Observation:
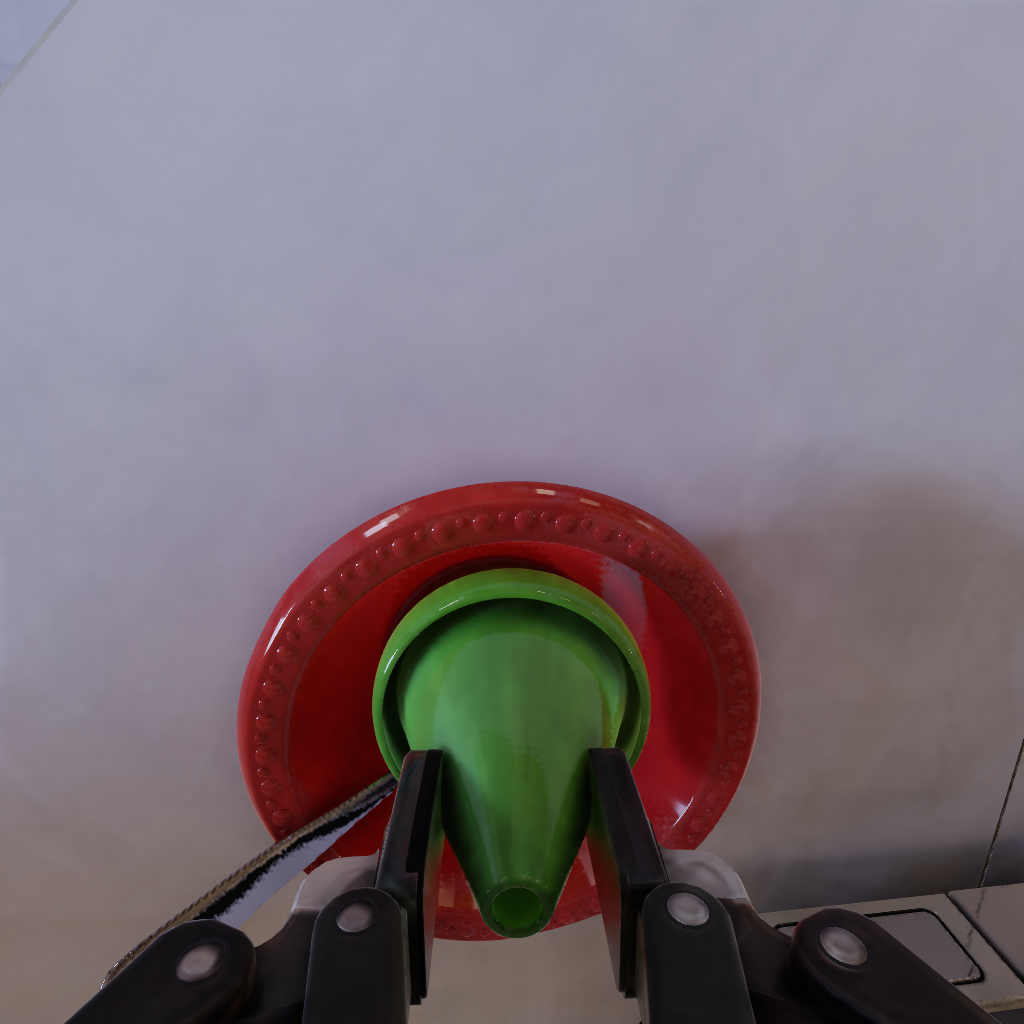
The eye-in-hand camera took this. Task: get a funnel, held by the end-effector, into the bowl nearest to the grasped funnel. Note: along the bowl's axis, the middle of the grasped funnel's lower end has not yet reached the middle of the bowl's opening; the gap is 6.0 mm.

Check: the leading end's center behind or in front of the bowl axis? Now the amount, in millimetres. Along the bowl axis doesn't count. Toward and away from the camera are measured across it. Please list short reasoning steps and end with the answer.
Leading end at (511, 692), bowl at (512, 748)
Gap along the axis ≈ 6.0 mm
Pushed straight in, it lands at (509, 680)
Its miss has a component of 67.6 px toward the viewer
Scale that way ≈ 3.08 px/mm
Offset = 67.6 / 3.08 = 21.9 mm
So: 21.9 mm in front

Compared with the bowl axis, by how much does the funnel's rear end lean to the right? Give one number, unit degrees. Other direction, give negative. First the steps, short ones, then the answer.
Leading end at (511, 692)
50 mm back along its center line: (516, 826)
If it were straight, that would be at (542, 841)
The difference has a component of 22.7 px to the left
At about 5.31 px/mm, that's 22.7 / 5.31 = 4.3 mm
Its rear end leans asin(4.3 / 50) = 5° that way, so its leading end points to the right
So: -5

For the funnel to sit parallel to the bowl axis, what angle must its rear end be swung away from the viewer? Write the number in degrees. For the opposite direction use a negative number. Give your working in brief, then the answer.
If it were straight, the funnel would be seen about 34° from end-on
It's seen about 29° from end-on
Its rear end leans 34 - 29 = 5° toward the viewer, so its leading end points away from the viewer
So: 5
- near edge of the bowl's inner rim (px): (468, 527)
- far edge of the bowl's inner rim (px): (547, 923)
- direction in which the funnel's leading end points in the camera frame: [-0.02, -0.23, 0.97]
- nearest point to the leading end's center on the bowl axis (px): (515, 762)
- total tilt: 7°
